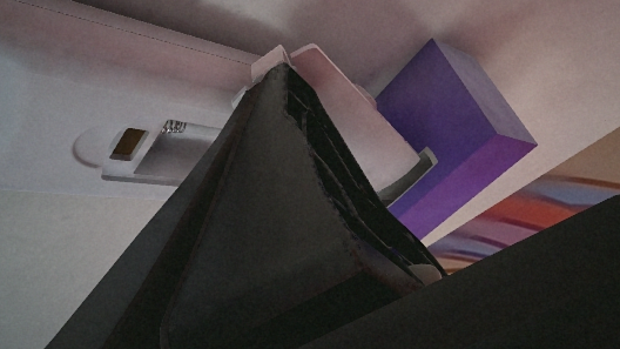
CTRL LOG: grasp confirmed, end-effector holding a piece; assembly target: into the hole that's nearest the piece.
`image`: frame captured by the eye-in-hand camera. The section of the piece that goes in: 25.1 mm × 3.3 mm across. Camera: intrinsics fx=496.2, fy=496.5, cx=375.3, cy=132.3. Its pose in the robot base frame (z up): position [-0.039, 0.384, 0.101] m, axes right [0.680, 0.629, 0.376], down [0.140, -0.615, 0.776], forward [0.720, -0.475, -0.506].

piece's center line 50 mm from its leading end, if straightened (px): (260, 166)
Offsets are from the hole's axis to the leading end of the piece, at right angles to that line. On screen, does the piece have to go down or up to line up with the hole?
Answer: Down
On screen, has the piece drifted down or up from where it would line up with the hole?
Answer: Up
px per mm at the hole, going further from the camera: 2.3
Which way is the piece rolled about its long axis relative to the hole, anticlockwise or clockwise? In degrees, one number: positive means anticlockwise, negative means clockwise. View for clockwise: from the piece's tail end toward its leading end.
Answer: 1
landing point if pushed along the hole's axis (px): (401, 181)
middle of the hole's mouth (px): (400, 183)
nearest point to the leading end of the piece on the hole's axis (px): (390, 182)
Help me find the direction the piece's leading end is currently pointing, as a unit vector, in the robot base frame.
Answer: [0.92, -0.34, 0.18]
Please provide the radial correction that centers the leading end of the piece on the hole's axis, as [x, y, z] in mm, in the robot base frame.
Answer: [0.0, -0.4, 0.4]
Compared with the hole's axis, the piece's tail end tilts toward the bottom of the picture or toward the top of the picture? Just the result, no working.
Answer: up
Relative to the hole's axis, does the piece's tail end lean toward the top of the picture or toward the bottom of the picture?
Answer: up
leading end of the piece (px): (391, 180)
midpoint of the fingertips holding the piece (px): (282, 96)
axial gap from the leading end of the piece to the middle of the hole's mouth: 5 mm
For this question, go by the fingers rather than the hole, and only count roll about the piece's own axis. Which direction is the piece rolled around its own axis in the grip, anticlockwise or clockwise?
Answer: anticlockwise
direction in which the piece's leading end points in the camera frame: [0.48, 0.48, 0.73]
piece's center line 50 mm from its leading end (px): (299, 98)
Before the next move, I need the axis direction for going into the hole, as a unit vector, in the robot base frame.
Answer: [1.00, 0.00, 0.00]
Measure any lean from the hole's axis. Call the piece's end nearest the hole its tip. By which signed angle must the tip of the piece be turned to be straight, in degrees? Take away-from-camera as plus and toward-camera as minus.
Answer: -9°
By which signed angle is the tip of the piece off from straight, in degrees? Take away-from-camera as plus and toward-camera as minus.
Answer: +9°
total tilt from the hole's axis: 23°
